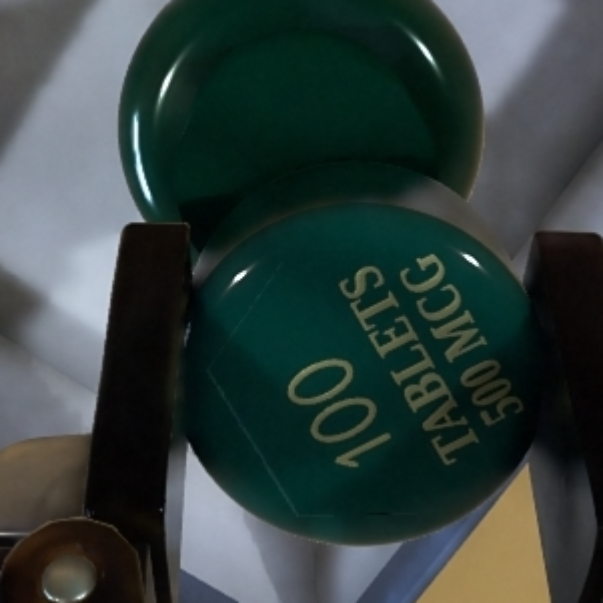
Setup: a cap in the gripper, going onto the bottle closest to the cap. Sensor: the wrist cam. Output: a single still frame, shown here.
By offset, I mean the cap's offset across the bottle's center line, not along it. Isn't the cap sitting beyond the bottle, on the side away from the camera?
Yes
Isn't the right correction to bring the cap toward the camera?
Yes
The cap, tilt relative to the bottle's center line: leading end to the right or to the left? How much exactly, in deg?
right, 1°
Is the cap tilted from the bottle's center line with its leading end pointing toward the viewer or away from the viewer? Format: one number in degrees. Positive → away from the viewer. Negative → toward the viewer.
-3
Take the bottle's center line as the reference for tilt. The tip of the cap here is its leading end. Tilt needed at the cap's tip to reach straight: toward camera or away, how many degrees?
Away, 3°
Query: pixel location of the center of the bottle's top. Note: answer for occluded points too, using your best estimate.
(306, 181)
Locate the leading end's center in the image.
(352, 318)
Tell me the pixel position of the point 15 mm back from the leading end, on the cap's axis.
(359, 376)
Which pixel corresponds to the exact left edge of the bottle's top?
(175, 200)
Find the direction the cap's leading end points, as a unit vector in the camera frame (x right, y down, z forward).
[0.04, -0.24, 0.97]
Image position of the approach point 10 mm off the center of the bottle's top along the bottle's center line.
(308, 205)
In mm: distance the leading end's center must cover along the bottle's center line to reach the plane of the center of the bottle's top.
1.3 mm
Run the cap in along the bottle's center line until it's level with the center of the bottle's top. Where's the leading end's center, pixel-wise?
(351, 314)
